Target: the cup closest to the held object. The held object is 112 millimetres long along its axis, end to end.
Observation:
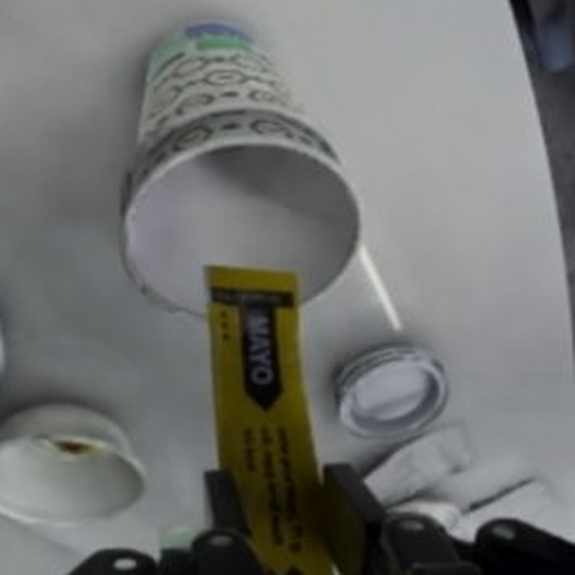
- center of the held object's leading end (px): [249, 267]
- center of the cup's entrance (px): [244, 241]
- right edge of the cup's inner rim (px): [358, 222]
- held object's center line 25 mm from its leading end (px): [258, 334]
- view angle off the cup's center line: 41°
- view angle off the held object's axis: 52°
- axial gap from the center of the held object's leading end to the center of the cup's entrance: 32 mm
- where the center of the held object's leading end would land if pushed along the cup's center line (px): [237, 206]
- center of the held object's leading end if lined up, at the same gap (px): [256, 304]
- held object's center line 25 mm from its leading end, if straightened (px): [260, 326]
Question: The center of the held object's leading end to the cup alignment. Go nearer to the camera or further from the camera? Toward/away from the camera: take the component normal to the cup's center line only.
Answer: further
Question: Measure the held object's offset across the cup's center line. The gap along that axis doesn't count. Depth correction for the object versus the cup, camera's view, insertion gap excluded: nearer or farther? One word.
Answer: farther
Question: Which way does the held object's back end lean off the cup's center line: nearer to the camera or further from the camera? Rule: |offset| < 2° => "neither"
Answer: further
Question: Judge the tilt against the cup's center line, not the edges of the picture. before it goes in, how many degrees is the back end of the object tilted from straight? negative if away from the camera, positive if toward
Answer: -8°
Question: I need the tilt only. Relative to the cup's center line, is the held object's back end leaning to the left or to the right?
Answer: left
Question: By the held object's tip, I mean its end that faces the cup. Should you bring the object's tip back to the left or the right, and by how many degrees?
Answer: The left, 3°
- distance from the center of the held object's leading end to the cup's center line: 17 mm
